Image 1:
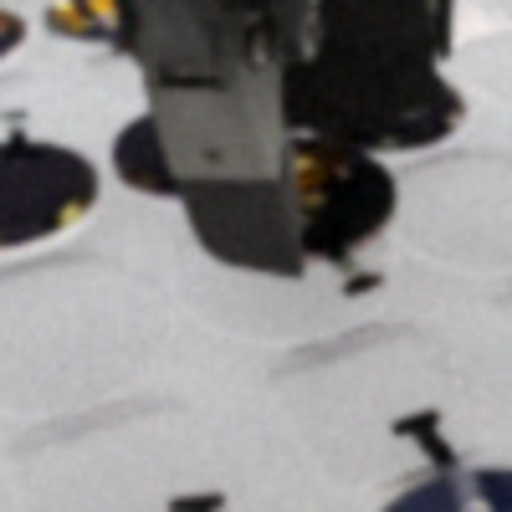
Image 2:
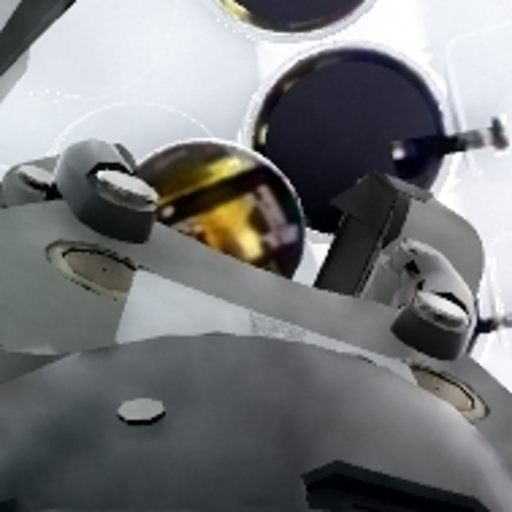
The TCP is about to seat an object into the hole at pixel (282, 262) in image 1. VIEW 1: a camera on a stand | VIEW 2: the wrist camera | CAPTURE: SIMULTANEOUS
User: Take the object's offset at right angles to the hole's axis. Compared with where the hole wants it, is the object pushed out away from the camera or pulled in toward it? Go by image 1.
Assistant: Pushed out
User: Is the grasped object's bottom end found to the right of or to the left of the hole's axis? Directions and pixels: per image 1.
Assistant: right
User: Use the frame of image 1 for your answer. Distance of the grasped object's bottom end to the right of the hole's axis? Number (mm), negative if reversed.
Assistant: 3.3
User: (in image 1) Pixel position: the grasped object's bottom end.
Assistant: (296, 201)
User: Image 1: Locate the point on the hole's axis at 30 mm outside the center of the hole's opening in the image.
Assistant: (279, 145)
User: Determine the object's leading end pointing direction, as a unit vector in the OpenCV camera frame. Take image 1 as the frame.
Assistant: [-0.06, 0.84, 0.54]
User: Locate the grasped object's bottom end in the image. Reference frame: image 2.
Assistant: (207, 231)
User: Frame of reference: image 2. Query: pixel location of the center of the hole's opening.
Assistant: (138, 202)
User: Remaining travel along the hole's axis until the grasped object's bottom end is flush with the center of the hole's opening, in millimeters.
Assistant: 4.0 mm
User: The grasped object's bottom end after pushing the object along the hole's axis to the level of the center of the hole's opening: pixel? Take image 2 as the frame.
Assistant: (208, 224)
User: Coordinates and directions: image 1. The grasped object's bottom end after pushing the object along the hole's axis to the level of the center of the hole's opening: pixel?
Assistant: (296, 215)
